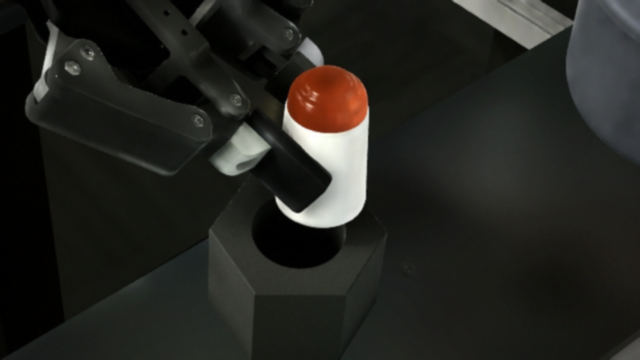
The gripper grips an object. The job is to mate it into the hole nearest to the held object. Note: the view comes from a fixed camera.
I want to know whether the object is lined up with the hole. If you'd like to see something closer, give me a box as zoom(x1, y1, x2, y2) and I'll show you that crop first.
zoom(190, 40, 490, 340)
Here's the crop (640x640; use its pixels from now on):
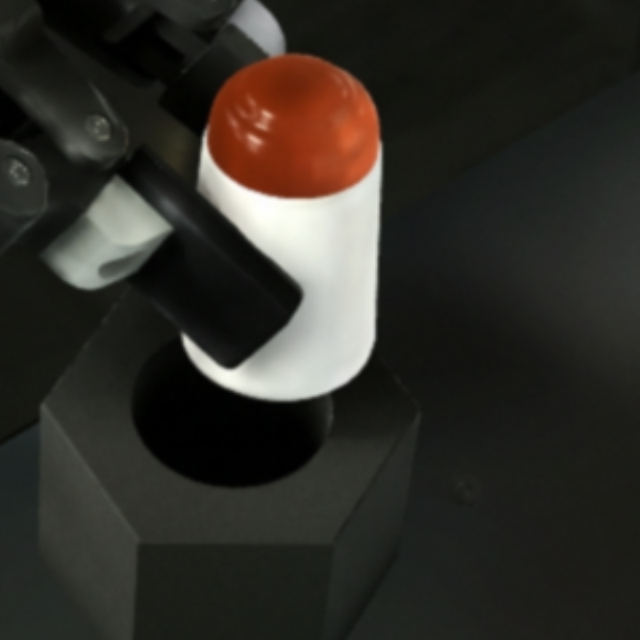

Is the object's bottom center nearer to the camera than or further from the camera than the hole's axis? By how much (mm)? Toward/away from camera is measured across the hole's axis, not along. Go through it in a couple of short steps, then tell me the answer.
Bottom at (276, 341), hole at (231, 405)
Gap along the axis ≈ 10.7 mm
Pushed straight in, it lands at (272, 377)
Its miss has a component of 31.1 px further from the camera
Scale that way ≈ 4.43 px/mm
Offset = 31.1 / 4.43 = 7.0 mm
So: Further, 7.0 mm

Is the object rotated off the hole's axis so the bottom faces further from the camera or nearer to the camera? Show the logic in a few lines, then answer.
If it were straight, the object would be seen about 38° from end-on
It's seen about 47° from end-on
Its back end leans 47 - 38 = 9° further from the camera, so its bottom points nearer to the camera
So: Nearer

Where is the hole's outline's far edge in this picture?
(239, 326)

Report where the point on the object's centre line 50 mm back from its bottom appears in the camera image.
(294, 125)

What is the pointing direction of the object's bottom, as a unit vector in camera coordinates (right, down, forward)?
[-0.06, 0.73, 0.68]

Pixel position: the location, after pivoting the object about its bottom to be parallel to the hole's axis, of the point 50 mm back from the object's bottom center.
(295, 156)

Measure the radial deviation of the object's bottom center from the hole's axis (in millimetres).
9.8 mm
